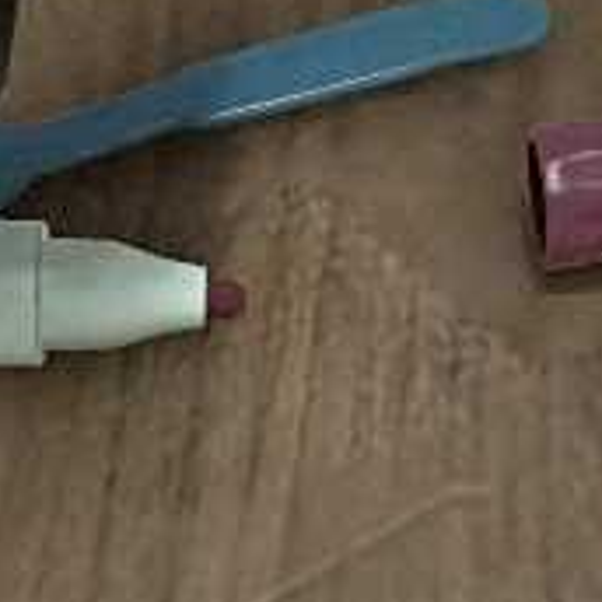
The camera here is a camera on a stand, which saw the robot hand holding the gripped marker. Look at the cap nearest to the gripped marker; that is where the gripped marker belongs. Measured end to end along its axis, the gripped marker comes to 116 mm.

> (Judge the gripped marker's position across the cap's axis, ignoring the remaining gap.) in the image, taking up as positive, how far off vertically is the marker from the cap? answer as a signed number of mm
-7.4 mm

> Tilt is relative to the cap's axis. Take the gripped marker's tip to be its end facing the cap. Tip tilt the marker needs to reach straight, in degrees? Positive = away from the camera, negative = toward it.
-9°

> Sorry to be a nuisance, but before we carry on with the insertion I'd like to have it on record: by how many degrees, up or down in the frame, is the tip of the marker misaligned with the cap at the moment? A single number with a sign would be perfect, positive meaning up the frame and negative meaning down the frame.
-8°
